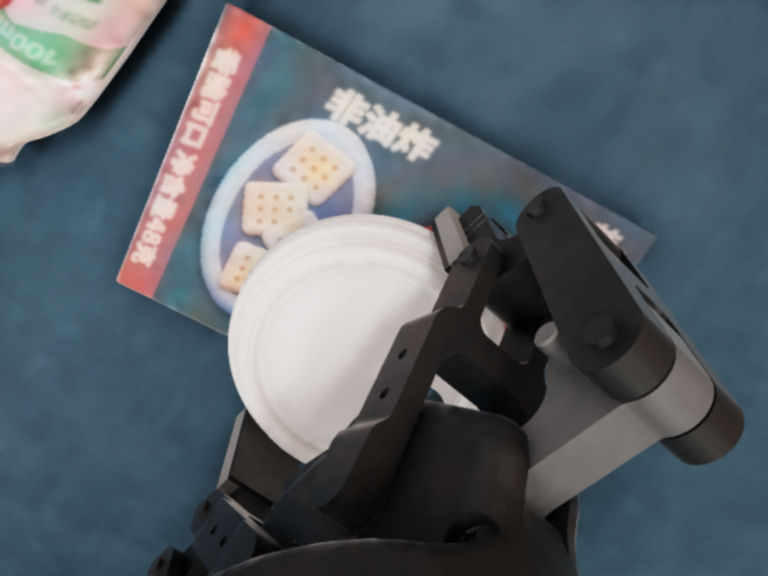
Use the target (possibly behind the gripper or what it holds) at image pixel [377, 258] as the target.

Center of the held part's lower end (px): (365, 349)
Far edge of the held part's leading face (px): (342, 465)
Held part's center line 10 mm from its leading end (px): (361, 363)
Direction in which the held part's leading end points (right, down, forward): [0.09, -0.31, 0.95]
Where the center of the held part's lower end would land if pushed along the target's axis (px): (369, 328)
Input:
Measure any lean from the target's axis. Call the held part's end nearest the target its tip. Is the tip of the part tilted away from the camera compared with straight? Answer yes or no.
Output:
no
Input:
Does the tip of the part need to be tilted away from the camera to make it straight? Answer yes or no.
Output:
yes
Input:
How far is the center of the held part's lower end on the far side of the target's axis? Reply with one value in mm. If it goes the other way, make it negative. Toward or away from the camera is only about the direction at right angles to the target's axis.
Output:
23.7
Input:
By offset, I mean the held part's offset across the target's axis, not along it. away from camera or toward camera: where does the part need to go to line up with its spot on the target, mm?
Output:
toward camera, 23.7 mm
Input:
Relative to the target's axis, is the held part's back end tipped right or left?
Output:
Left
